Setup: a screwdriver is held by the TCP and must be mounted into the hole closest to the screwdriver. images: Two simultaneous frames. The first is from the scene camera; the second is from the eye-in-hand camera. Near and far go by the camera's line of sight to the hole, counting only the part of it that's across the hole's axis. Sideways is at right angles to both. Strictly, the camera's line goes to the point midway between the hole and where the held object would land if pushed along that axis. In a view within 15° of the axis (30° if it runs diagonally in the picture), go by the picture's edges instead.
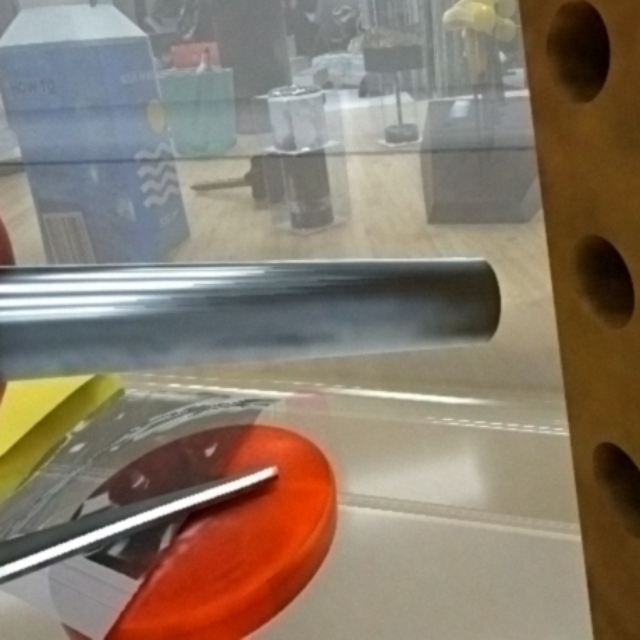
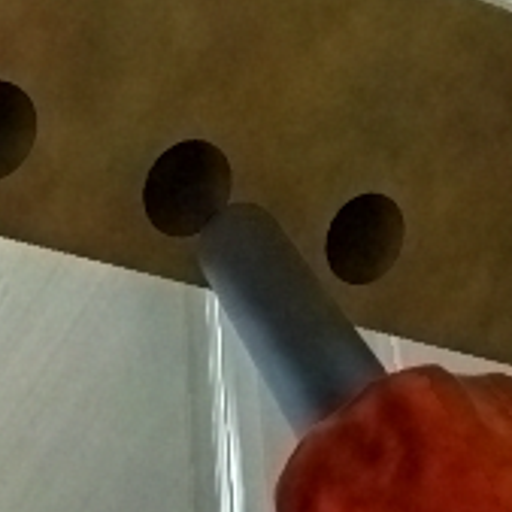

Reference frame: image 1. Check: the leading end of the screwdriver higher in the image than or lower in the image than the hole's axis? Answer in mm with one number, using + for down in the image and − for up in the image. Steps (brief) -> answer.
Leading end at (483, 299), hole at (600, 282)
Gap along the axis ≈ 17.0 mm
Pushed straight in, it lands at (599, 267)
Its miss has a component of 14.9 px up in the image
Scale that way ≈ 7.94 px/mm
Offset = 14.9 / 7.94 = 1.9 mm
Answer: -1.9
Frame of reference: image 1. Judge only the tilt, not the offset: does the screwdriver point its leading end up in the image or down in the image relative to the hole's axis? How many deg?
Down, 11°
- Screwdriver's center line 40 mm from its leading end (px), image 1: (99, 318)
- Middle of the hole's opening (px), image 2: (188, 188)
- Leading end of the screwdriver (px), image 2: (237, 243)
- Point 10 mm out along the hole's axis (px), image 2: (224, 222)
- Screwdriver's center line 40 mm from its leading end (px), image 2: (369, 447)
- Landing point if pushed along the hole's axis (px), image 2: (175, 183)
